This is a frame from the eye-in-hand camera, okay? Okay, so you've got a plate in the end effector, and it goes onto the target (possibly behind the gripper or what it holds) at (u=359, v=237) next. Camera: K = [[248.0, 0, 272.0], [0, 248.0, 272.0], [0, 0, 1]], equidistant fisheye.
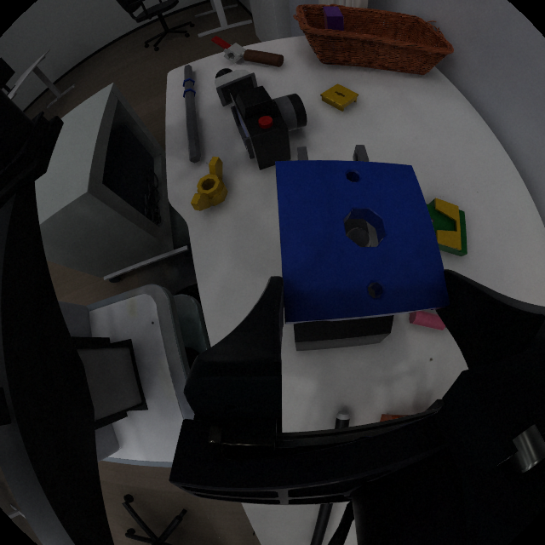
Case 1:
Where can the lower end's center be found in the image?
[358, 236]
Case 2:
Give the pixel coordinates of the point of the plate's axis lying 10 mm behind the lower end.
[364, 228]
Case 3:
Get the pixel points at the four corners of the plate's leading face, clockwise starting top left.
[275, 174], [404, 176], [438, 309], [284, 324]
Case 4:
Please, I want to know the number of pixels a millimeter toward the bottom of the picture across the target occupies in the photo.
1.6
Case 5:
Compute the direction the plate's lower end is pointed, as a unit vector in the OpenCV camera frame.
[0.03, 0.28, 0.96]
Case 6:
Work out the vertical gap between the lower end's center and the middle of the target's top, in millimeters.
11 mm
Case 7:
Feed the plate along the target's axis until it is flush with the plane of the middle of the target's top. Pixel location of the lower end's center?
[354, 243]
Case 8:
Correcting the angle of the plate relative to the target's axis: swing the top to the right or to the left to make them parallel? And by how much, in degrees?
left, 4°
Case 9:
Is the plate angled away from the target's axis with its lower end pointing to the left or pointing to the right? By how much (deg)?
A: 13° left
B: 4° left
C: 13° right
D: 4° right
B
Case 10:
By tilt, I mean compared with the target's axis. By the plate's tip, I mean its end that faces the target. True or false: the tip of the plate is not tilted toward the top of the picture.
True
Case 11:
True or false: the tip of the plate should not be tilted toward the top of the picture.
False
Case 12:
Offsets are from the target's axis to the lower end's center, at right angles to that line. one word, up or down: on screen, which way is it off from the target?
down
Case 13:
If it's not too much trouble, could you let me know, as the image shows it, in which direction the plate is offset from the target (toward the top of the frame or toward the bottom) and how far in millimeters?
Toward the bottom of the frame, 4 mm
